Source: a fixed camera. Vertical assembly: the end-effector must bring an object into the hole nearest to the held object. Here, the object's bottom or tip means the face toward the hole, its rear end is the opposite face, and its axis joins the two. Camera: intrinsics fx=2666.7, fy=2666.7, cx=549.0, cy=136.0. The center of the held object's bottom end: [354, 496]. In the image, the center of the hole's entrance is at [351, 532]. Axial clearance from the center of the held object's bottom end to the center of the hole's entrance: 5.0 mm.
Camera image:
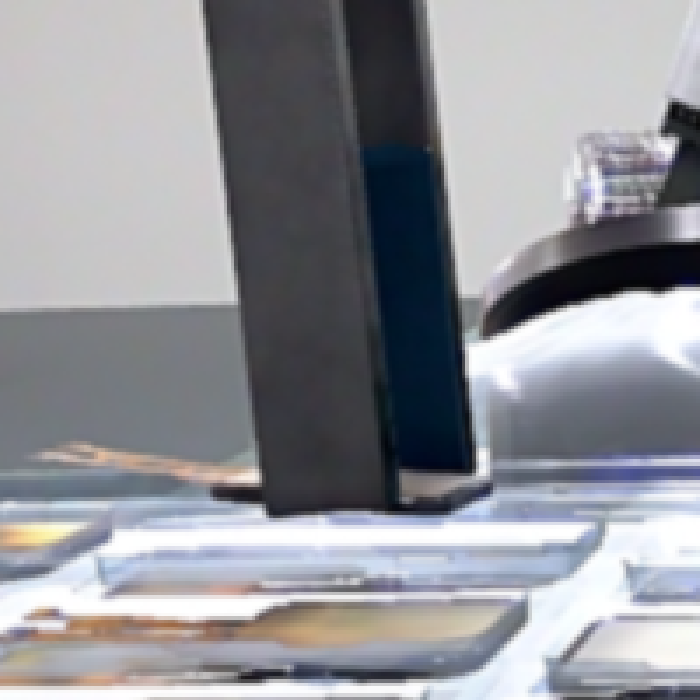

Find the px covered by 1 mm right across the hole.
6.5

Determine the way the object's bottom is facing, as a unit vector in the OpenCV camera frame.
[-0.04, 1.00, 0.00]

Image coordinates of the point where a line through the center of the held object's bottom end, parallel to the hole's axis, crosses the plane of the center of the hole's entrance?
[356, 528]

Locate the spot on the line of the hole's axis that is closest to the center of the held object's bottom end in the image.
[350, 500]

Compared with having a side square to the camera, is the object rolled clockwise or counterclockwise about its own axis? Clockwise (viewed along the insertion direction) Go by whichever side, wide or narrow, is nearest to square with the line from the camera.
Clockwise

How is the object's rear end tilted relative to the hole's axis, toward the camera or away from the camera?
Away

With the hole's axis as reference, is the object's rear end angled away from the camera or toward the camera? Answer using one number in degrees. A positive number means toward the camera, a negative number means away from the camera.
-2

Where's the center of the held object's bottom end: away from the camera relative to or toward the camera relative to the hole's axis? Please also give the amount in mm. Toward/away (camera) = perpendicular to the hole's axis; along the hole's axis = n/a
Unclear from this view: probably between 0 mm and 13 mm away. A closer look or another angle would help.

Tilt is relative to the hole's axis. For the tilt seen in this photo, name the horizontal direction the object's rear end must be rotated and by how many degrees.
Left, 6°
